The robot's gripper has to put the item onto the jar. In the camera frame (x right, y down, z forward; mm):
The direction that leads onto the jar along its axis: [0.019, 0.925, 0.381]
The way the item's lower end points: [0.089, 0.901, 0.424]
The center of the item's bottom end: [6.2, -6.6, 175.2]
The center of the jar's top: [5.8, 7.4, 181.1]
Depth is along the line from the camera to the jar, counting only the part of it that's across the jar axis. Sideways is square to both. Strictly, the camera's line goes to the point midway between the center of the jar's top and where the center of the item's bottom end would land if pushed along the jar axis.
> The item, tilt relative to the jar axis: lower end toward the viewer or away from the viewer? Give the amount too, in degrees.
3° away

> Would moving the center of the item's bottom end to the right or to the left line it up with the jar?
left

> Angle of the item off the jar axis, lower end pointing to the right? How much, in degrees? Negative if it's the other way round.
4
